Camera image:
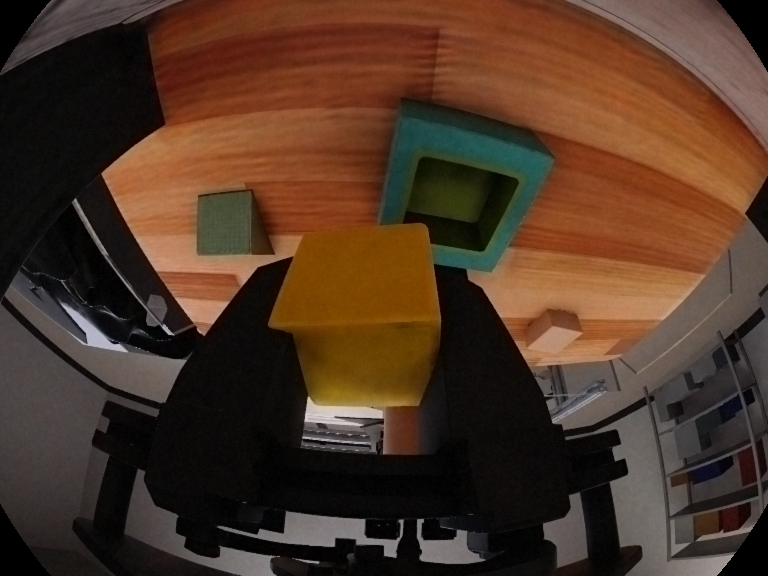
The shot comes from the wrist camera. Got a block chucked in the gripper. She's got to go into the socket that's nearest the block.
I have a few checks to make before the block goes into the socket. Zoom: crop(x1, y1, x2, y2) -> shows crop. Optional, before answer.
crop(220, 40, 630, 450)
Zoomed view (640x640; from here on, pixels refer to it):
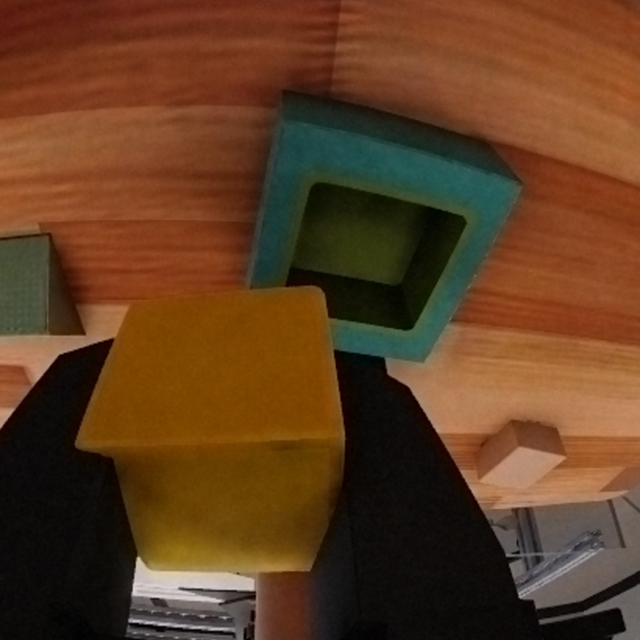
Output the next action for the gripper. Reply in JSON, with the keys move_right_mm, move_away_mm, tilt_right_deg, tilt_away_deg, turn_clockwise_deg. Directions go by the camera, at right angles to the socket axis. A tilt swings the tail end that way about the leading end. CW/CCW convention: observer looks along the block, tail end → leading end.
{"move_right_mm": 26.0, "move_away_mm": 4.9, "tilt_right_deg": -1, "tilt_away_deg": 8, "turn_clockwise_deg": 16}
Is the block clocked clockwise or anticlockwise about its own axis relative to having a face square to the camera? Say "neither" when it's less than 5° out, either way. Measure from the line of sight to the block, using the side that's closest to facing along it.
anticlockwise
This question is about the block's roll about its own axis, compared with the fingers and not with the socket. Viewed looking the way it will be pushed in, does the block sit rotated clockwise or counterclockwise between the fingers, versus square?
counterclockwise
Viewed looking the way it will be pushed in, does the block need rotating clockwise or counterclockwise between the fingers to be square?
clockwise
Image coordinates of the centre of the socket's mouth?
(370, 264)
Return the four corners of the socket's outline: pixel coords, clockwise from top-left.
(312, 180), (469, 217), (411, 331), (278, 310)
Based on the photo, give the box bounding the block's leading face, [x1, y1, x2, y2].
[127, 281, 326, 432]
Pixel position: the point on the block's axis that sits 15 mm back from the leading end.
(229, 436)
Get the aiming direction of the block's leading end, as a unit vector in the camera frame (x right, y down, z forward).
[0.03, -0.68, 0.73]
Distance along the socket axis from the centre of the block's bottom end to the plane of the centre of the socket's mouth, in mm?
31.3 mm
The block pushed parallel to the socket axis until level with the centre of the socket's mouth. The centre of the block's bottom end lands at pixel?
(246, 254)
